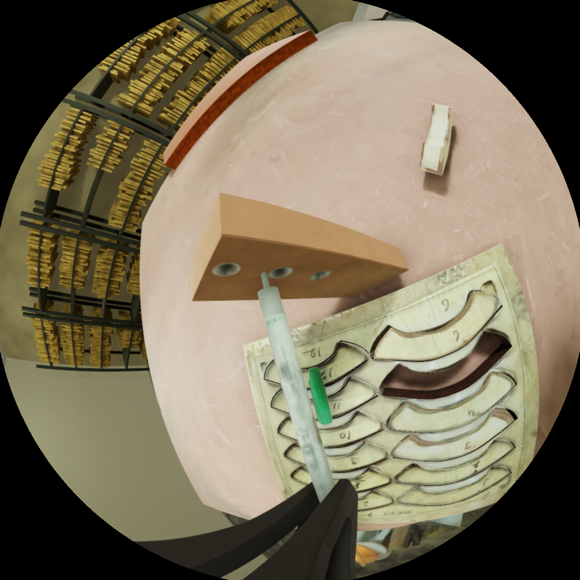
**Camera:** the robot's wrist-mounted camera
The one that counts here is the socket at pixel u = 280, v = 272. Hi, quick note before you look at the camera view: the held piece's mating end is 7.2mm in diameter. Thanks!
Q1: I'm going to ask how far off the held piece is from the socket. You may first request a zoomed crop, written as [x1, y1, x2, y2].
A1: [190, 220, 330, 360]
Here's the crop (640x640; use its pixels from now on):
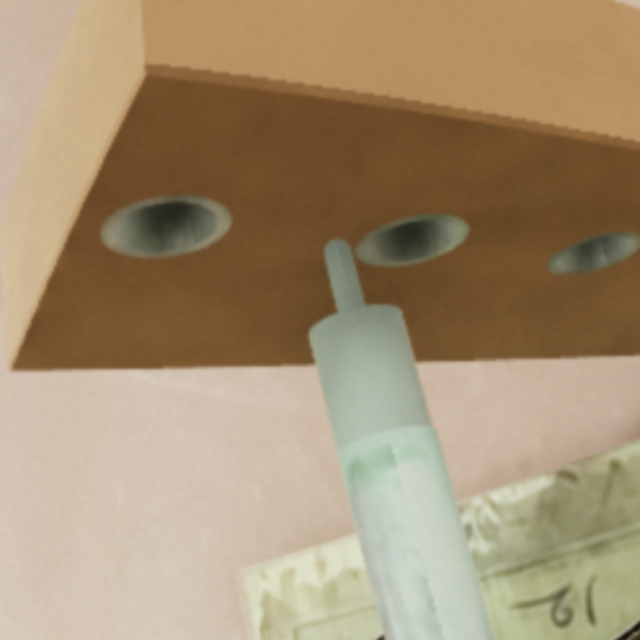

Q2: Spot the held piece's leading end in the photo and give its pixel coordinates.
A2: [334, 240]

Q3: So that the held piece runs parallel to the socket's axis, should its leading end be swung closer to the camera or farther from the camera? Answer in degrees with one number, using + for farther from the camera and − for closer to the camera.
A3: 0

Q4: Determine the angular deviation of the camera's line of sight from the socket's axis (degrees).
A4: 67 deg

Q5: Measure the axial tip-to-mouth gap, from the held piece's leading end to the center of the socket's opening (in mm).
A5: 2 mm

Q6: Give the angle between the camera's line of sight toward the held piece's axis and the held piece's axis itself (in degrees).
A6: 66 deg

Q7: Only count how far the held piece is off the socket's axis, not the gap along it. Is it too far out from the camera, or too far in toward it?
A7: Too far in toward the camera, 8 mm.

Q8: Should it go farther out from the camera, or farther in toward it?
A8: Farther out from the camera, 8 mm.

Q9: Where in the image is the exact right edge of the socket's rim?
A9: [458, 231]

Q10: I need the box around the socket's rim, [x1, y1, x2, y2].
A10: [366, 219, 457, 262]

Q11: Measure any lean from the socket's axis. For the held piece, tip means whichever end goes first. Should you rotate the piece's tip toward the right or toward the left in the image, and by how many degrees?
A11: Toward the right, 2°

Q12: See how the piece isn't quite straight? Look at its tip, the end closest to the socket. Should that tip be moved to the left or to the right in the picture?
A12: Right

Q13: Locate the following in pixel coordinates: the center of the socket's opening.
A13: [412, 241]

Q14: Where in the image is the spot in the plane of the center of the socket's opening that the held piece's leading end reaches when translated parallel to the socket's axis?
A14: [330, 218]

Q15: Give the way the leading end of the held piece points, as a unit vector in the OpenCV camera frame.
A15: [-0.26, -0.91, 0.31]
